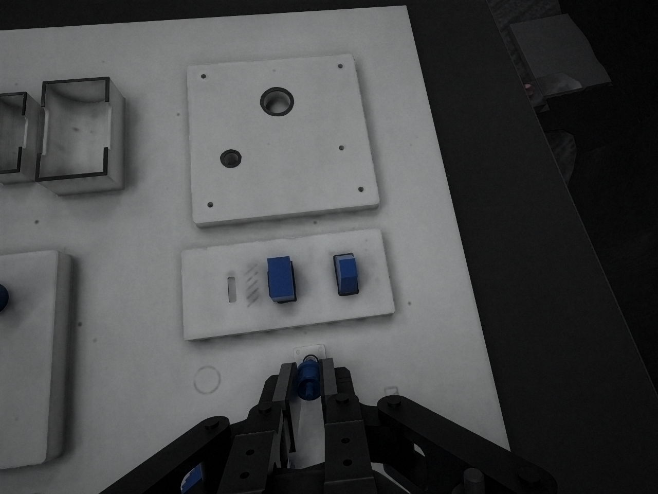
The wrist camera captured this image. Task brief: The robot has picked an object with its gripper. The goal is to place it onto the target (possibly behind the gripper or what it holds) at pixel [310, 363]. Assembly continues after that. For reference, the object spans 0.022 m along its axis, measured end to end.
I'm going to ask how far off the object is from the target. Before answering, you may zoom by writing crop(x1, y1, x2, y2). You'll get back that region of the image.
crop(270, 340, 370, 440)
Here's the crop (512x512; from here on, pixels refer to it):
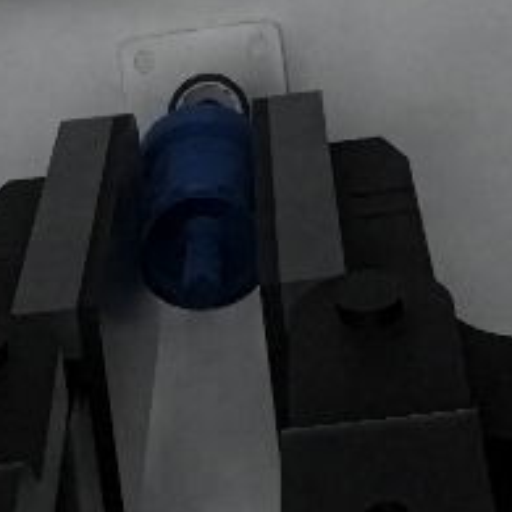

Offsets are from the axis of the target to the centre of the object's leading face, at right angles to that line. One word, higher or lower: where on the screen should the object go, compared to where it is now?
higher

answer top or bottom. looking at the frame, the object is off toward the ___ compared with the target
bottom

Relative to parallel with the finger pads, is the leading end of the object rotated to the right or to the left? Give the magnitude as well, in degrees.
0°

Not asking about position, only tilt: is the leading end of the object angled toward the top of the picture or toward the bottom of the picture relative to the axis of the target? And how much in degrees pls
26° up

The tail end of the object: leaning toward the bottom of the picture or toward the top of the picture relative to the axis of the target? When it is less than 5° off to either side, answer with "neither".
Down

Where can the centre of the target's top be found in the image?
(208,117)

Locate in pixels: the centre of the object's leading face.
(204,166)

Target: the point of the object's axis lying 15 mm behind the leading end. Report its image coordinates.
(202,252)

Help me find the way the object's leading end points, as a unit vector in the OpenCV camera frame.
[-0.04, -0.18, 0.98]

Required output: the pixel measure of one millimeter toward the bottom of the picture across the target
10.5

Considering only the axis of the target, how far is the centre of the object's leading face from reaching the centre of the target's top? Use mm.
Unclear when looking along the axis: probably 0 to 10 mm. A side view would settle it.

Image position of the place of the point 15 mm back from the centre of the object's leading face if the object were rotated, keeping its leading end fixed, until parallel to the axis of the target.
(204,175)

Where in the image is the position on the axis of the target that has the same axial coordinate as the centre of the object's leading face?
(209,118)

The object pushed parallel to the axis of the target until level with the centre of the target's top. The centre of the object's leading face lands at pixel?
(204,164)
